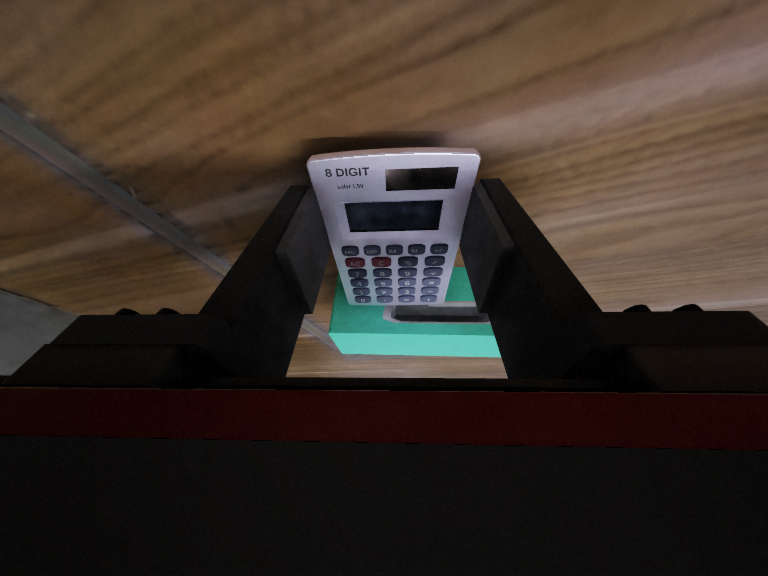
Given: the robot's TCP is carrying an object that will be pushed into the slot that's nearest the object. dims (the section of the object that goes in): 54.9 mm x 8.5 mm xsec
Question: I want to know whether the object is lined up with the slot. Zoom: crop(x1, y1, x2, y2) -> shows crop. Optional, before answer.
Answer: crop(190, 50, 510, 370)
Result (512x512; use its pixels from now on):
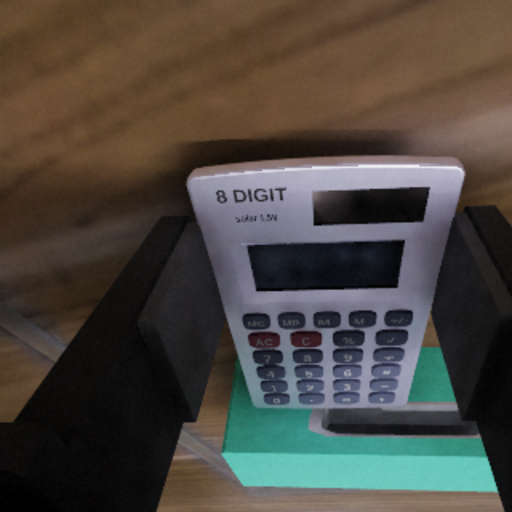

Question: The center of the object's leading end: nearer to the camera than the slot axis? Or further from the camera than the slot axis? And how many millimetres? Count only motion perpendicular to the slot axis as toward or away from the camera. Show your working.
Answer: Leading end at (329, 402), slot at (403, 419)
Gap along the axis ≈ 2.0 mm
Pushed straight in, it lands at (329, 404)
Its miss has a component of 4.7 px further from the camera
Scale that way ≈ 2.45 px/mm
Offset = 4.7 / 2.45 = 1.9 mm
Answer: Further, 1.9 mm

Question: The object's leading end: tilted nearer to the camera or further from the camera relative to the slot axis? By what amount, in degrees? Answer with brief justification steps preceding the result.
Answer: Leading end at (329, 402)
50 mm back along its center line: (326, 300)
If it were straight, that would be at (324, 313)
The difference has a component of 13.4 px further from the camera
At about 2.93 px/mm, that's 13.4 / 2.93 = 4.6 mm
Its rear end leans asin(4.6 / 50) = 5° that way, so its leading end points nearer to the camera
Answer: Nearer, 5 deg

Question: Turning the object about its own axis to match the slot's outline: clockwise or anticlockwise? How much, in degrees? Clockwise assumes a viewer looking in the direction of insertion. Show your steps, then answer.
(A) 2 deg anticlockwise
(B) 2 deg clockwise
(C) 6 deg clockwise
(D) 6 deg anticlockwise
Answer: Across its leading end, its midline runs from (259, 402) to (399, 401)
Matched to the slot, that would run from (259, 401) to (400, 403)
So it's rolled about 2° anticlockwise
Answer: B
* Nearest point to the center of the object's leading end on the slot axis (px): (404, 416)
